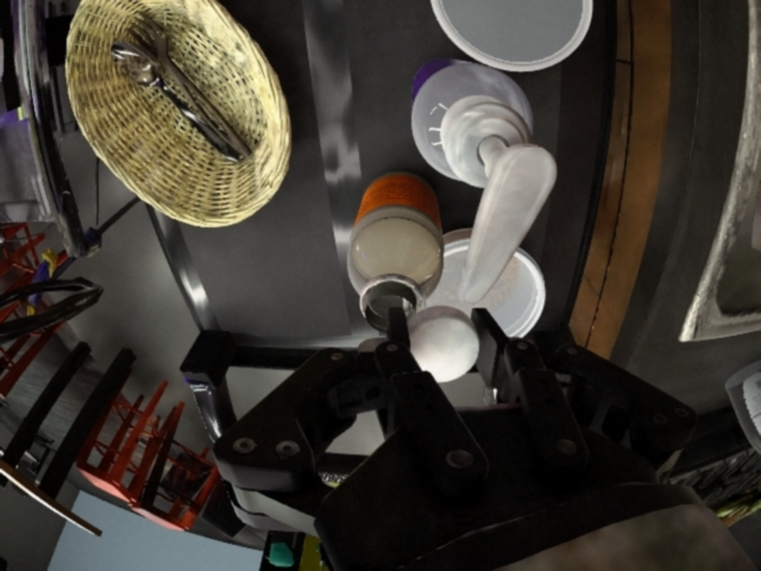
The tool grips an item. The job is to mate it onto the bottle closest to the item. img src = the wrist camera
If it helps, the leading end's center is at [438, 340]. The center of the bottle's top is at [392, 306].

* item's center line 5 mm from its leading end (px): [440, 346]
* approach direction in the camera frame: [0.08, -0.59, 0.80]
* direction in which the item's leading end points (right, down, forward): [0.02, -0.40, 0.92]
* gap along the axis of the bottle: 31 mm
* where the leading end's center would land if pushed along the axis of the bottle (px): [436, 298]
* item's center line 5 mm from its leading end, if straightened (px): [439, 348]
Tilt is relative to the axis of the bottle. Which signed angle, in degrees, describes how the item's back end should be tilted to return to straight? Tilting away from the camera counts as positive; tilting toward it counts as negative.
+13°
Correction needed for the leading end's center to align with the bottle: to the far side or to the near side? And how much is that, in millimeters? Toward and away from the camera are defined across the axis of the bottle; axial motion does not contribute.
far side, 6 mm
